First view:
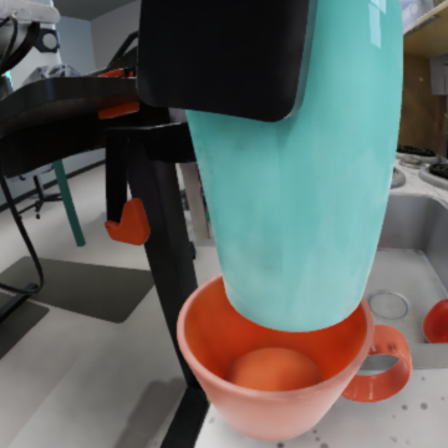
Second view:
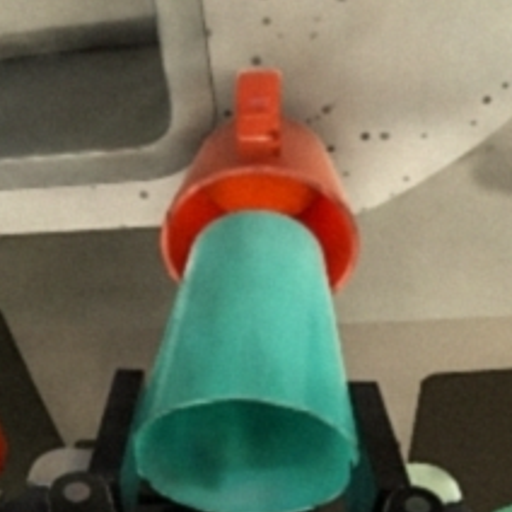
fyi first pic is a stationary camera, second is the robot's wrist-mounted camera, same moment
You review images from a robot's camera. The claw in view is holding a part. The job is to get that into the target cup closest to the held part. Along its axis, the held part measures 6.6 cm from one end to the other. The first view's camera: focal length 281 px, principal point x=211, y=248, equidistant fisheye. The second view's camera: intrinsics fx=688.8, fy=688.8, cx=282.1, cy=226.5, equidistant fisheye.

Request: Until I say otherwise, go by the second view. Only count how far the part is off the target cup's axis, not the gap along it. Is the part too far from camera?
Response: No
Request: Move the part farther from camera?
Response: Yes
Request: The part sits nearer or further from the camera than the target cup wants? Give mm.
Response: Nearer, 5.0 mm.
